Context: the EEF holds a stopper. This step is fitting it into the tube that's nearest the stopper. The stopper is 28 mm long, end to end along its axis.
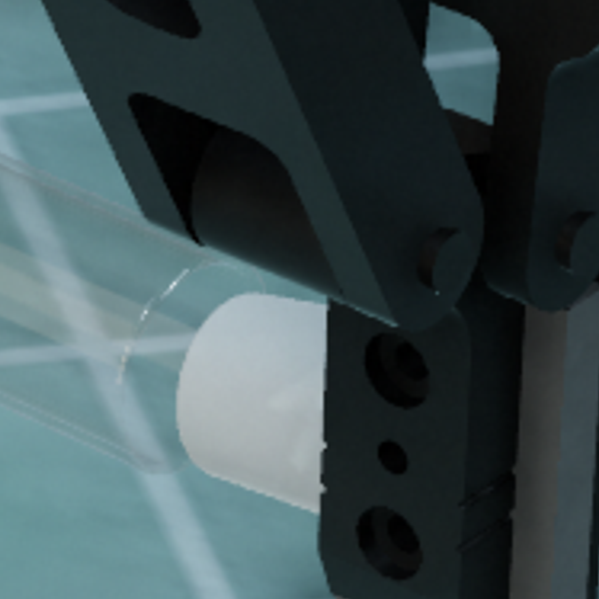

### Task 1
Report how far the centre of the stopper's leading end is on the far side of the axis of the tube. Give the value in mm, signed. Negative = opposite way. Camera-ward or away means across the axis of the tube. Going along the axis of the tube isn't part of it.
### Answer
+3

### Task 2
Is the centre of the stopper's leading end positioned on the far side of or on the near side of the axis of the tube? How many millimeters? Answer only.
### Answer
3 mm to the far side

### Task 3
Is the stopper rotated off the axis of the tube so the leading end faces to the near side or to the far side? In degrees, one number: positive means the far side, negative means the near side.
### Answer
+4

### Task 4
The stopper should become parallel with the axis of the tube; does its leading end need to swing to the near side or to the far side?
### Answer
near side

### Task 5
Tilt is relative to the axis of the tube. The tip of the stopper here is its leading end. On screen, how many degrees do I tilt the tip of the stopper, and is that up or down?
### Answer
7°, up

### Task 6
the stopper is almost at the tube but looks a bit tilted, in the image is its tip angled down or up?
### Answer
its tip is angled down.

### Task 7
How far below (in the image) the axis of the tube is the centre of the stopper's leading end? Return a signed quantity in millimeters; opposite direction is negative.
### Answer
0
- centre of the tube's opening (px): [195, 366]
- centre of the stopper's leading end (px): [232, 383]
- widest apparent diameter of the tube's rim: 213 px
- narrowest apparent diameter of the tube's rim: 117 px
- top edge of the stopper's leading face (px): [261, 293]
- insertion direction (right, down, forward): [-0.73, -0.35, 0.58]
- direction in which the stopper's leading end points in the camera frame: [-0.74, -0.22, 0.63]
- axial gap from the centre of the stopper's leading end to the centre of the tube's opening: 2 mm
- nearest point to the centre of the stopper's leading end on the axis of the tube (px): [215, 374]
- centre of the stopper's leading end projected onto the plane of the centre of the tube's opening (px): [212, 374]
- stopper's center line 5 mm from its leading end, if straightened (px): [277, 403]
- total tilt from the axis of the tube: 8°
